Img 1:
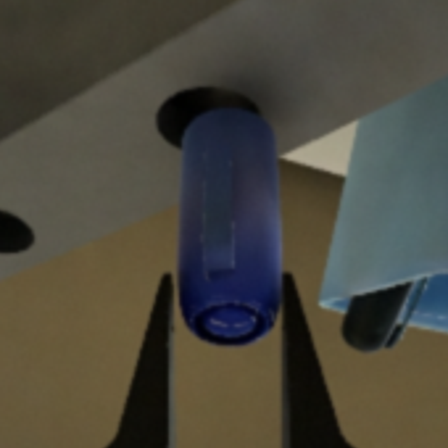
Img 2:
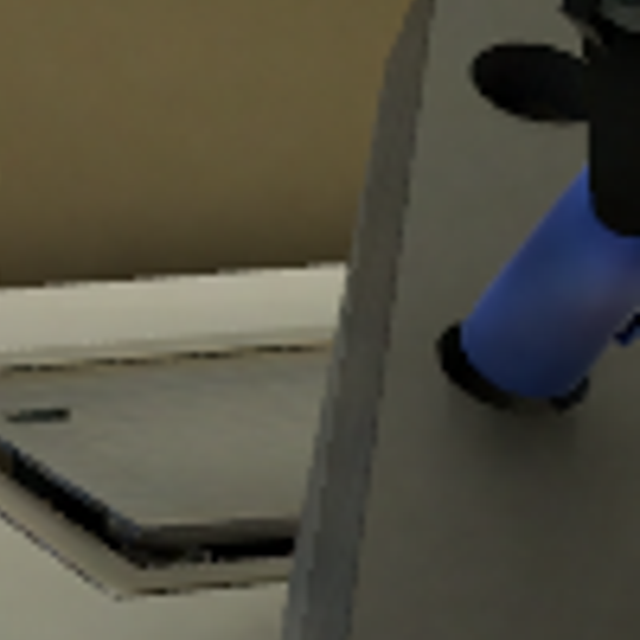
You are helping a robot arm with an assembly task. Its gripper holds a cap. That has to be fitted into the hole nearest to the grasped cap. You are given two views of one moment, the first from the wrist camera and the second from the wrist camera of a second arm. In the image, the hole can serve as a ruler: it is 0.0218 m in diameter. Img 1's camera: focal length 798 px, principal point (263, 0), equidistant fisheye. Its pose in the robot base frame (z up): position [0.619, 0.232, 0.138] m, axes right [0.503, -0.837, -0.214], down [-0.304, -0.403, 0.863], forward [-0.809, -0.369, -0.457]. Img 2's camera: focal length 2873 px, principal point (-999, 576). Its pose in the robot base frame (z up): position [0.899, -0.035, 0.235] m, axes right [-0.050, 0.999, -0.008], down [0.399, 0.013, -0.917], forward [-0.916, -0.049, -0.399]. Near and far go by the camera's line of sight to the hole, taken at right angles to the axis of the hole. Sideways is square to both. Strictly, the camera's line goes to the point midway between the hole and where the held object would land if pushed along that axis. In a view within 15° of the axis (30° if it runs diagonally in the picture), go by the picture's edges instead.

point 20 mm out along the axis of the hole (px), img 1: (206, 204)
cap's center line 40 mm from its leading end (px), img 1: (229, 305)
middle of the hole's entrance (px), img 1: (209, 123)

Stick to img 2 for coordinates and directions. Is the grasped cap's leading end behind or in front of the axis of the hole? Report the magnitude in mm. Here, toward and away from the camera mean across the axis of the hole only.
in front, 4.6 mm

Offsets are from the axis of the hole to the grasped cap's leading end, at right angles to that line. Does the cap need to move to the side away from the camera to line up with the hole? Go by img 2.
Yes
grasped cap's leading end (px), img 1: (229, 141)
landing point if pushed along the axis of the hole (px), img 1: (229, 116)
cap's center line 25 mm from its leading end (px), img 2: (607, 244)
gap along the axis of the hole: 6.5 mm
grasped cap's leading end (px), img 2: (520, 351)
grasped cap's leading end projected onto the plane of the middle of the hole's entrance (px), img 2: (505, 382)
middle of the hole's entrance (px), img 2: (513, 364)

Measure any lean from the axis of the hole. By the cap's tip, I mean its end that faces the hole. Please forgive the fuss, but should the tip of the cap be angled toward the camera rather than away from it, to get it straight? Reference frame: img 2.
Yes

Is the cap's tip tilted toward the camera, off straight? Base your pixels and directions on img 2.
No.

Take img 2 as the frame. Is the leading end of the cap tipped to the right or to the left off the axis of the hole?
left

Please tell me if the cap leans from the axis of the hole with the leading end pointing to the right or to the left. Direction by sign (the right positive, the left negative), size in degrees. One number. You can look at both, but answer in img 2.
-9
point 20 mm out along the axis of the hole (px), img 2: (563, 266)

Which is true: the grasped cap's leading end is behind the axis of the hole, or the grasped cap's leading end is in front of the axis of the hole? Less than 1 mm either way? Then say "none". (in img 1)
in front
